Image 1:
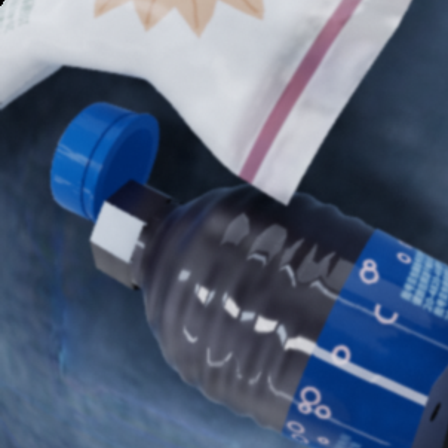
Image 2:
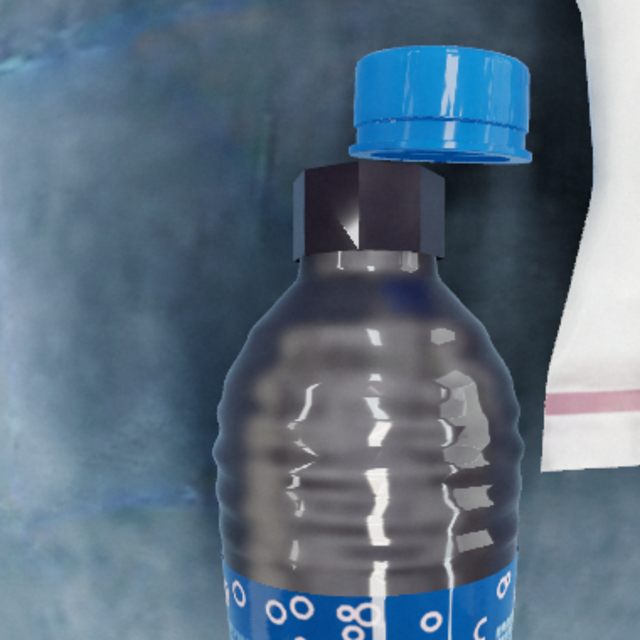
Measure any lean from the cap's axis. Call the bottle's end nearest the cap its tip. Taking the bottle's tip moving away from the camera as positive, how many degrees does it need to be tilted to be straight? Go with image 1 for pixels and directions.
-10.2°

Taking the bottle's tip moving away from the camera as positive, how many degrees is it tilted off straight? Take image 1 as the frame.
10.2°

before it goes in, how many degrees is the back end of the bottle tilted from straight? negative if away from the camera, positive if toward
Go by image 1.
+10.2°

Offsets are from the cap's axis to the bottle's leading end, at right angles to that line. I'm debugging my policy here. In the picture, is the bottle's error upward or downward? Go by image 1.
Downward

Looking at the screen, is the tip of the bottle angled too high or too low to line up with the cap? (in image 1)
Too high

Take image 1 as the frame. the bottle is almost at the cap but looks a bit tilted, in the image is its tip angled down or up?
its tip is angled up.

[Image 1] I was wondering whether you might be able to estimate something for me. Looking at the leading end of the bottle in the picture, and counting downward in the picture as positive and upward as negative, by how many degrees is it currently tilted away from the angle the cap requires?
-3.4°
